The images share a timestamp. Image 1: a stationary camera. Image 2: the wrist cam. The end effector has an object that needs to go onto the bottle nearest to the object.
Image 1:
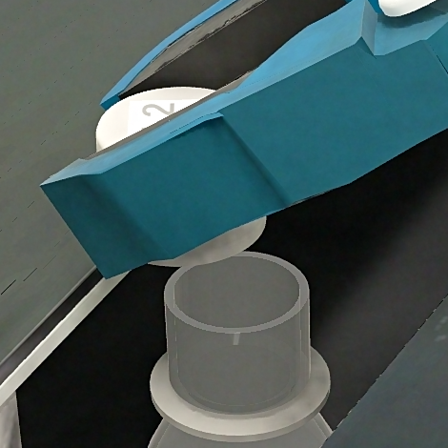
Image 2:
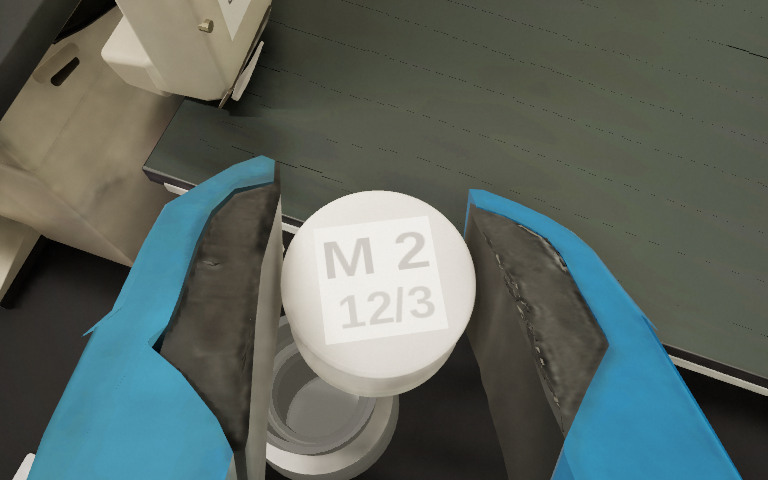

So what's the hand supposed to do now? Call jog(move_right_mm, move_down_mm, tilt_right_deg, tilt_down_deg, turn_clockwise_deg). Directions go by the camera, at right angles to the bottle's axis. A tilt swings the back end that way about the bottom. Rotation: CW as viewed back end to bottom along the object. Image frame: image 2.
jog(-16.4, 15.4, 0, -1, 0)
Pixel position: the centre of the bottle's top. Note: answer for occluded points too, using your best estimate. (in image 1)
(236, 291)
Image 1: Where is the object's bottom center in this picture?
(182, 219)
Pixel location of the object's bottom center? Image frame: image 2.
(375, 309)
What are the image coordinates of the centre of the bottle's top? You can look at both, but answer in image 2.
(308, 379)
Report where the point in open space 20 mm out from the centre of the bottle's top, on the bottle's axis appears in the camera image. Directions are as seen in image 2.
(300, 366)
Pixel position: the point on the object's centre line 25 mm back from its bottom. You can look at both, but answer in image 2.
(378, 280)
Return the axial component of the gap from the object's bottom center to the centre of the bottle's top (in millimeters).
9.1 mm
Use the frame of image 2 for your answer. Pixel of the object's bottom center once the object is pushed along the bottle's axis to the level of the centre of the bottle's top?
(374, 318)
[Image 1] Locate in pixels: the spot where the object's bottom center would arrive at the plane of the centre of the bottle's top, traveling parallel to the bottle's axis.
(183, 250)
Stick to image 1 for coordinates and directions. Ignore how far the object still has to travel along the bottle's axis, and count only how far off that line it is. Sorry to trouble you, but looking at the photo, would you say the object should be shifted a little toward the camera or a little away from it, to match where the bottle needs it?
toward
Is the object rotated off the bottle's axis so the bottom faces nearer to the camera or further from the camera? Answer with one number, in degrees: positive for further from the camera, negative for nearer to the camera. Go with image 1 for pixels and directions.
0
